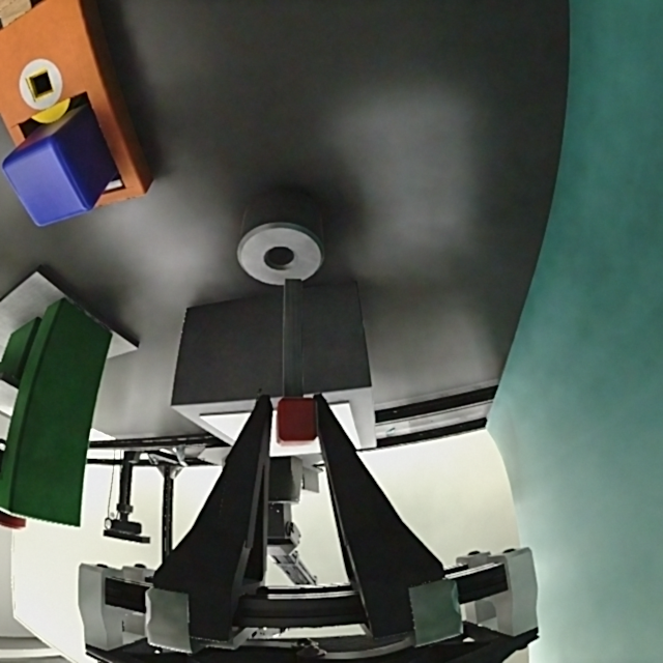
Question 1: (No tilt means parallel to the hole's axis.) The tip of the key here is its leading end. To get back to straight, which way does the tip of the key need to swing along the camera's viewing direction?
Away from the camera
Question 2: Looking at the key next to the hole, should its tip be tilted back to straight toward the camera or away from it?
Its tip should be tilted back away from the camera.
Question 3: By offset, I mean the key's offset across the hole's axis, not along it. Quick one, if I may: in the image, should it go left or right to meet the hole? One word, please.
left
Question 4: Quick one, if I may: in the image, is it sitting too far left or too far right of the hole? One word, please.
right
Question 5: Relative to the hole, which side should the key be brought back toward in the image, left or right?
Left
